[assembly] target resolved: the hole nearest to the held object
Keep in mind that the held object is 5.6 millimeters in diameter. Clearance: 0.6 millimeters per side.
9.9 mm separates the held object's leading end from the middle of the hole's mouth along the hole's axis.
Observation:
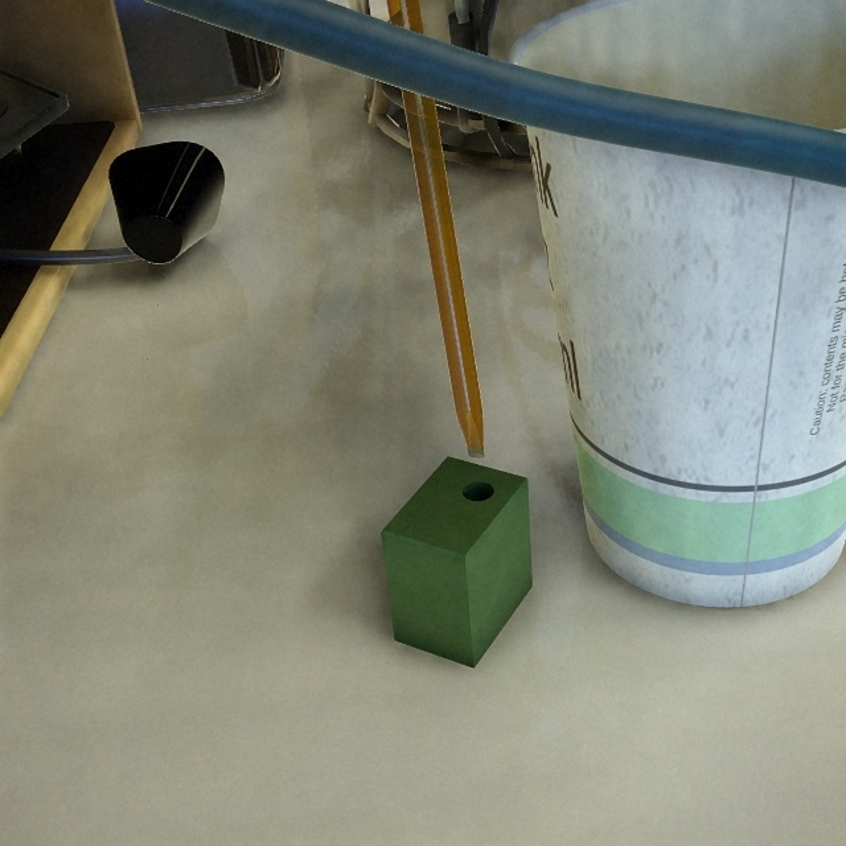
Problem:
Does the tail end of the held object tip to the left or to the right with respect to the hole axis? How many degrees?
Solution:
Left, 5°
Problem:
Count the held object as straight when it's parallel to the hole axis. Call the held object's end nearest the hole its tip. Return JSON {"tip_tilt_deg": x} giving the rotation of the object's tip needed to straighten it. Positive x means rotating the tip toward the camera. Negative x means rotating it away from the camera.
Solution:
{"tip_tilt_deg": -7}
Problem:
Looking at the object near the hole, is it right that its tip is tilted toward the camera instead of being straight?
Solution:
Yes
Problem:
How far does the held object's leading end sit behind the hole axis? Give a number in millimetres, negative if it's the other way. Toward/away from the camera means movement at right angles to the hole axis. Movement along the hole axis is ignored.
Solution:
-0.7
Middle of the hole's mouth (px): (478, 491)
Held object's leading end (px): (476, 455)
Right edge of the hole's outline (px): (494, 490)
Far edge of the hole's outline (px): (477, 481)
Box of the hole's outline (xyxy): [462, 481, 493, 501]
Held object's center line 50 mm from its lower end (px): (439, 227)
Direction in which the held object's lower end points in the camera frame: [0.16, 0.87, 0.46]
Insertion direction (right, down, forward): [0.08, 0.82, 0.57]
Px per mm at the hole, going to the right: 4.7
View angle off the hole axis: 52°
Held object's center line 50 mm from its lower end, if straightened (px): (461, 237)
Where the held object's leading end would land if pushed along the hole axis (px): (479, 493)
